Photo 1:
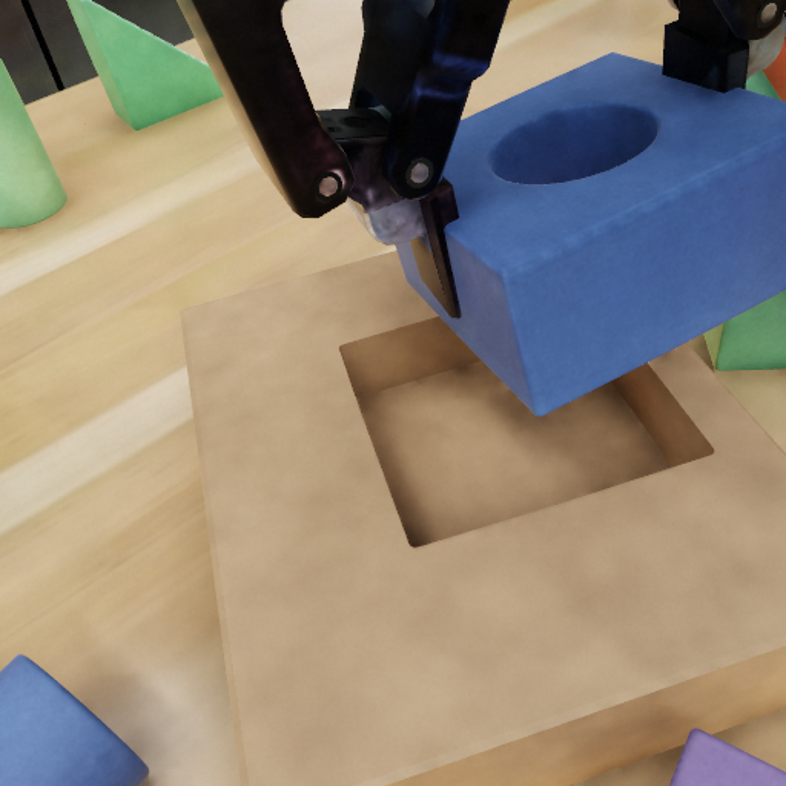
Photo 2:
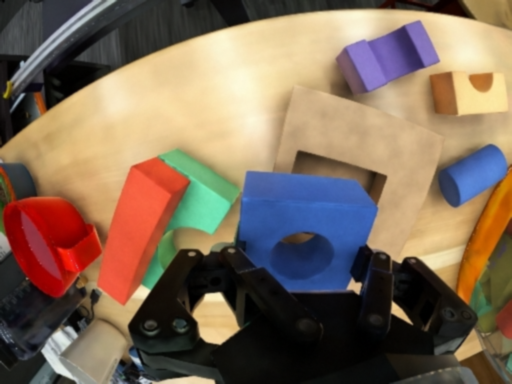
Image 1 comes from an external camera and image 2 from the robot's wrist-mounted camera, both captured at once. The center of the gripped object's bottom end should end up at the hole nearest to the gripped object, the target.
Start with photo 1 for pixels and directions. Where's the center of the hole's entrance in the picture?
(506, 393)

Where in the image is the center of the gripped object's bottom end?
(589, 278)

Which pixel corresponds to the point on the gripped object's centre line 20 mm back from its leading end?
(578, 210)

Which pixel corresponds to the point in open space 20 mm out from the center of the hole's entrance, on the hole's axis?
(504, 336)

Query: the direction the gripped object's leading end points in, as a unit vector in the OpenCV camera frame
[0.29, 0.74, 0.61]

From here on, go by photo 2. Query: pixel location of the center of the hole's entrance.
(330, 208)

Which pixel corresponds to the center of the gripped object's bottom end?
(295, 223)

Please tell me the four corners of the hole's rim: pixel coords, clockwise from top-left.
(296, 149), (388, 175), (355, 256), (272, 238)

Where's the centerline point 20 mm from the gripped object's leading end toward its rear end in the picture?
(299, 240)

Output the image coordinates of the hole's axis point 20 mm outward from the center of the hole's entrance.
(334, 218)

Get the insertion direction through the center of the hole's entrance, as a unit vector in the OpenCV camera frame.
[0.12, -0.32, 0.94]

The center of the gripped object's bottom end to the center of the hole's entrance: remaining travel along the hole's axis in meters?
0.0225 m

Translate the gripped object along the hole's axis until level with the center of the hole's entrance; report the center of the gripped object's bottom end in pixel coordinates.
(294, 210)

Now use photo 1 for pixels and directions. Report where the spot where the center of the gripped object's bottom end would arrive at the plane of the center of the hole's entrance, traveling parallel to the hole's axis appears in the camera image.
(586, 343)

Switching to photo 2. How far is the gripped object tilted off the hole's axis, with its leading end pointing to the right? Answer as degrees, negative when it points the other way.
-3

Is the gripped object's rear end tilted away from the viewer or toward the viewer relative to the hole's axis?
away

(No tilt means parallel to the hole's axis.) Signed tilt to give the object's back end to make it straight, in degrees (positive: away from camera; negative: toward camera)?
-10°

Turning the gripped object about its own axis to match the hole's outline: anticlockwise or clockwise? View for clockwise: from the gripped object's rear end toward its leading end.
clockwise

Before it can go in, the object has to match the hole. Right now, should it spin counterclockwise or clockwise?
clockwise
